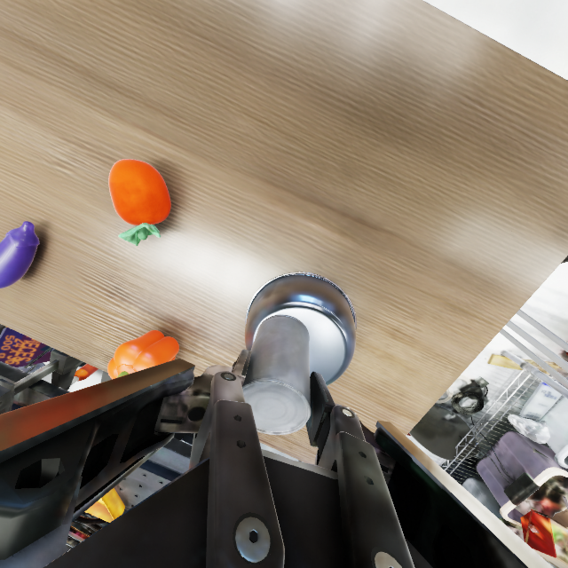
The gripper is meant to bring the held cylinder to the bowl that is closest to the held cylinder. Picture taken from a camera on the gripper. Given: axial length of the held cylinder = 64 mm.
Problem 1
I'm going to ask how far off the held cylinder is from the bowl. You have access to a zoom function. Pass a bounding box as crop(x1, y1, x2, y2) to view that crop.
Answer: crop(200, 230, 430, 460)
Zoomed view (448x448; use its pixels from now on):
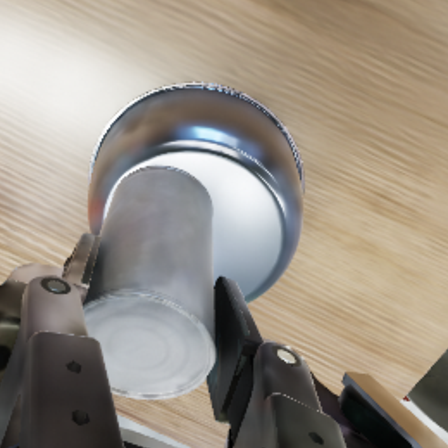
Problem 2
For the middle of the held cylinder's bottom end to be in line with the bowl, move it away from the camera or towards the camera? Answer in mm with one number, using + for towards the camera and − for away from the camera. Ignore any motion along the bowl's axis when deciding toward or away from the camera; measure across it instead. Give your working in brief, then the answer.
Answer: Leading end at [161, 208], bowl at [191, 236]
Gap along the axis ≈ 5.9 mm
Pushed straight on, it lands at [163, 201]
Its miss has a component of 31.0 px towards the camera
Scale that way ≈ 2.03 px/mm
Offset = 31.0 / 2.03 = 15.3 mm
Answer: -15.3
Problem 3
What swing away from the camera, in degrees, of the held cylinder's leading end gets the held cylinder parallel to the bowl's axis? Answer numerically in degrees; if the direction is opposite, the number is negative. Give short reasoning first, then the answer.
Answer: Leading end at [161, 208]
50 mm back along its center line: [145, 309]
If it were straight, that would be at [146, 292]
The difference has a component of 18.8 px away from the camera
At about 2.73 px/mm, that's 18.8 / 2.73 = 6.9 mm
Its rear end leans asin(6.9 / 50) = 8° that way, so its leading end points towards the camera
Answer: +8
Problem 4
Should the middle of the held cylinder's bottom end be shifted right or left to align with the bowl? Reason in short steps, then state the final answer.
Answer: Leading end at [161, 208], bowl at [191, 236]
Gap along the axis ≈ 5.9 mm
Pushed straight on, it lands at [163, 201]
Its miss has a component of 32.3 px left
Scale that way ≈ 2.29 px/mm
Offset = 32.3 / 2.29 = 14.1 mm
Answer: Right
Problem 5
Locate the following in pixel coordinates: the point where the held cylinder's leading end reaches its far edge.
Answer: [158, 247]
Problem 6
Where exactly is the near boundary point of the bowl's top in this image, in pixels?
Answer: [202, 147]
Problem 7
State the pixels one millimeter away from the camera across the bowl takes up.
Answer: 2.0
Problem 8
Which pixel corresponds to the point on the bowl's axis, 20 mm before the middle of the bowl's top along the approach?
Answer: [190, 265]
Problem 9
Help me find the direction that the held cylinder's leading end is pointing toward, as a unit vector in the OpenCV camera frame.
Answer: [0.10, -0.40, 0.91]
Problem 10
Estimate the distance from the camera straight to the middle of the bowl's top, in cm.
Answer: 19.0 cm
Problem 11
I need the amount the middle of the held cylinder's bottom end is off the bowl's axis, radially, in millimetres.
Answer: 20.8 mm
